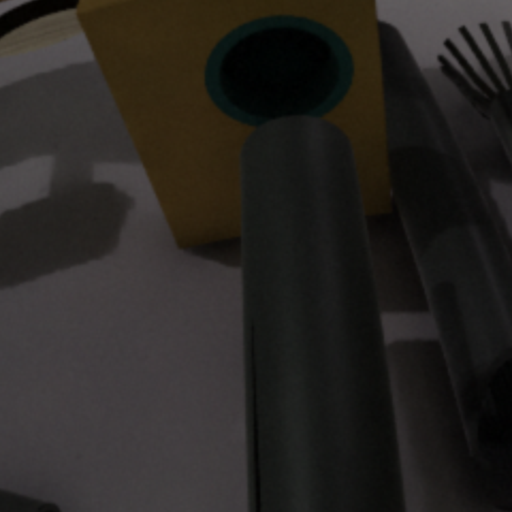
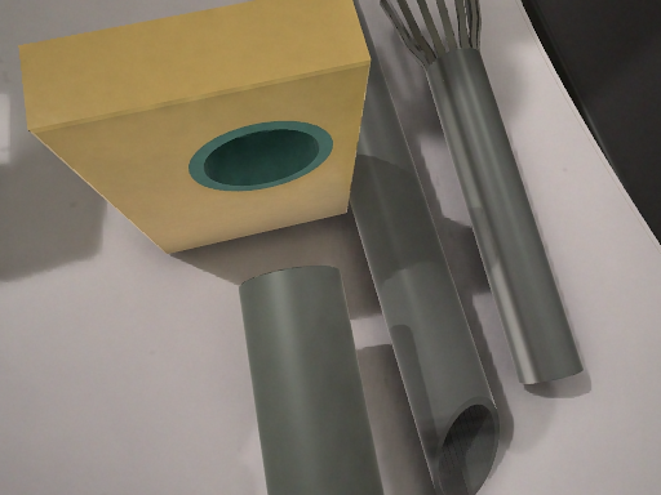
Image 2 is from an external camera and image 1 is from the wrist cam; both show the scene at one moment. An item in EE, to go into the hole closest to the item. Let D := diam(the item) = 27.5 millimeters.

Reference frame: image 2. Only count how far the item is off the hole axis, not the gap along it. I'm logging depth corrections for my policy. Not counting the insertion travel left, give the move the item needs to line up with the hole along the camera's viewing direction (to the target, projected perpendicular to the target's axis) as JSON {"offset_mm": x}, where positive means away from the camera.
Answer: {"offset_mm": -7.5}
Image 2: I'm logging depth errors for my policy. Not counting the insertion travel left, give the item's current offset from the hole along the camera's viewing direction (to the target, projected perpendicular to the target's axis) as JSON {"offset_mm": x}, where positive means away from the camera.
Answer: {"offset_mm": 7.5}
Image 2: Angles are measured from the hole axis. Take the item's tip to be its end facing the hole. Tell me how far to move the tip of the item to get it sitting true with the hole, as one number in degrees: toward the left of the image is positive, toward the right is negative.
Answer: 3°
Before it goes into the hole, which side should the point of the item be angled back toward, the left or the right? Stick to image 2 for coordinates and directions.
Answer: It should be angled back toward the left.
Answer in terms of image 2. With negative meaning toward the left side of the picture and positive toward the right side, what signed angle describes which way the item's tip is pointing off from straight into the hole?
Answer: +3°
